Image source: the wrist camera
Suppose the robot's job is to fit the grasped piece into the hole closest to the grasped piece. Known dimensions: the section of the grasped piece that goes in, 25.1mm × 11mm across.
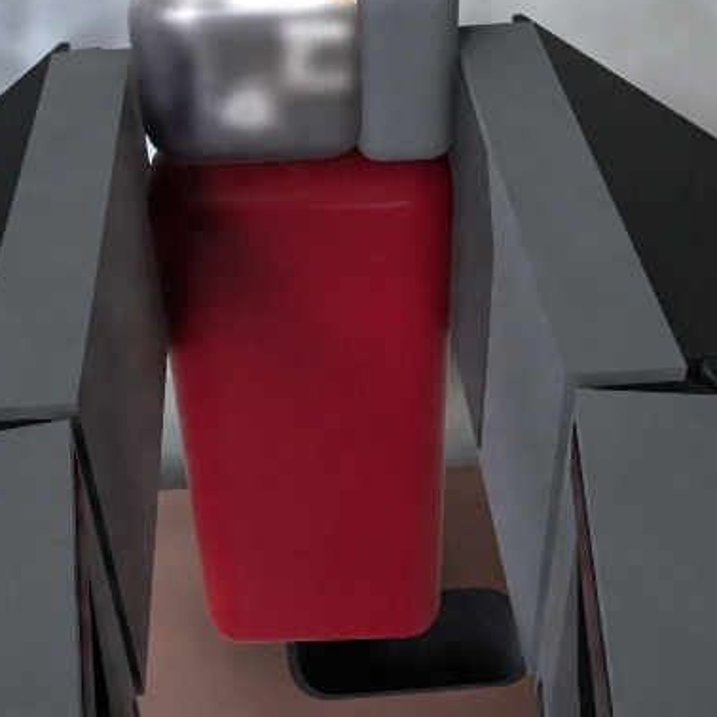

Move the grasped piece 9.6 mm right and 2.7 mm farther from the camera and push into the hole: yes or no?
No. Turn the grasped piece 3° counterclockwise, as seen from its tail end. Then make that move, and push it straight in.
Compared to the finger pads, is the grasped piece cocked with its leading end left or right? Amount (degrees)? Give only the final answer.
0°
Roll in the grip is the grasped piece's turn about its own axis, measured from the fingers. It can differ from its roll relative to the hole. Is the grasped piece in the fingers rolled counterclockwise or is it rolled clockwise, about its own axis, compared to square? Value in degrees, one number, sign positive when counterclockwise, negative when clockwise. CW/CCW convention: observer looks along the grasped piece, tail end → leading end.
-1
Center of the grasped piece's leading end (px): [322, 610]
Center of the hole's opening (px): [407, 641]
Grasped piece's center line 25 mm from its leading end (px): [315, 458]
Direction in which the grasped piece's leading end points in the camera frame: [0.06, 0.82, 0.57]
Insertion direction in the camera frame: [0.06, 0.82, 0.57]
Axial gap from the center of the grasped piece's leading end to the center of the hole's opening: 9.8 mm
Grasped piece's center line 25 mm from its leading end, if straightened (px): [315, 457]
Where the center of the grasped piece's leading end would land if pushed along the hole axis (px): [325, 660]
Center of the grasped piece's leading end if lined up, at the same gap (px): [408, 590]
